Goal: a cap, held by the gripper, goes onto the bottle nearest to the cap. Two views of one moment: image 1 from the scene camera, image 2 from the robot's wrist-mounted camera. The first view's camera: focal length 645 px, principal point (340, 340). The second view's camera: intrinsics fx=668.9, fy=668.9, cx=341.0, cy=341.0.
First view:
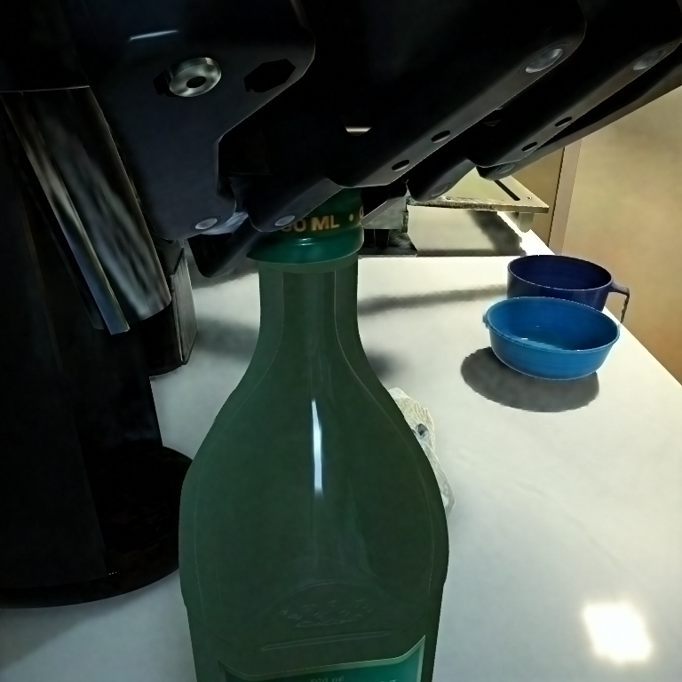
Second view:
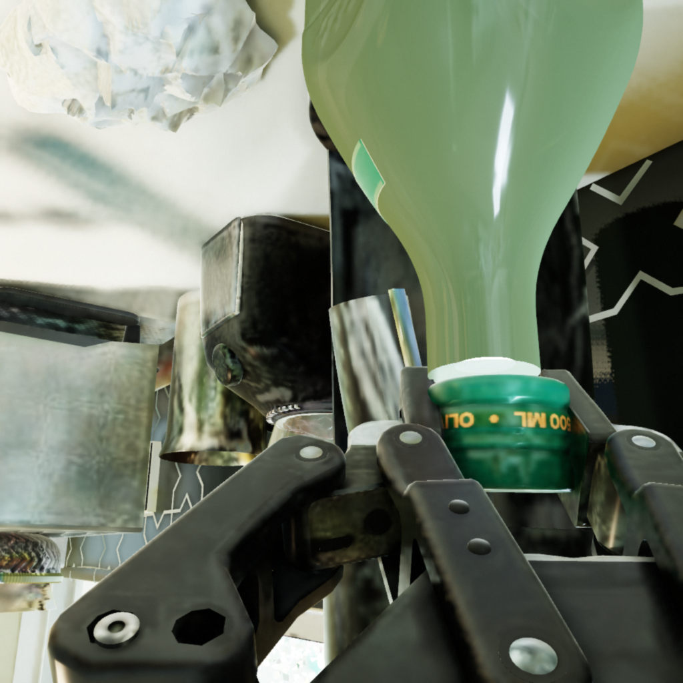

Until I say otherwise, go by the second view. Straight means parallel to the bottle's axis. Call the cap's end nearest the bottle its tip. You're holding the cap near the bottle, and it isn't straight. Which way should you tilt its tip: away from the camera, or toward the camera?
away
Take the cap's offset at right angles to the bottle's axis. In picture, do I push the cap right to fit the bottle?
No
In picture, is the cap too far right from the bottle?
Yes
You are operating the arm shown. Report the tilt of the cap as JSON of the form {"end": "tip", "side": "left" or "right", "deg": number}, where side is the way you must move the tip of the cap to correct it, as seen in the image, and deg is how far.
{"end": "tip", "side": "left", "deg": 1.6}
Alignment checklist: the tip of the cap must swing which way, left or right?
left
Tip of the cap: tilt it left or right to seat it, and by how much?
Left by 1.6°
